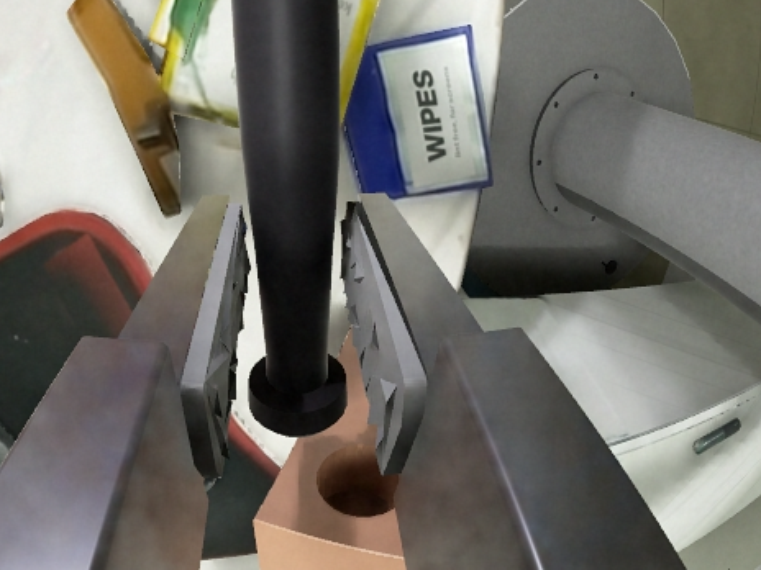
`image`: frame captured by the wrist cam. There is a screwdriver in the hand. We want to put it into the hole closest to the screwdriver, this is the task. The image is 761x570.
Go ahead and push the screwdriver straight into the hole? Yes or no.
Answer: No. Move the screwdriver 15.8 mm right and 6.7 mm to the far side. Then slide it straight in.
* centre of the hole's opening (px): (363, 478)
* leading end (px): (298, 406)
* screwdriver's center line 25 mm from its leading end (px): (295, 304)
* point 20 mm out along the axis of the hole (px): (372, 430)
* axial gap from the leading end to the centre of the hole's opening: 33.9 mm
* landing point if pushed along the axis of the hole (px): (297, 495)
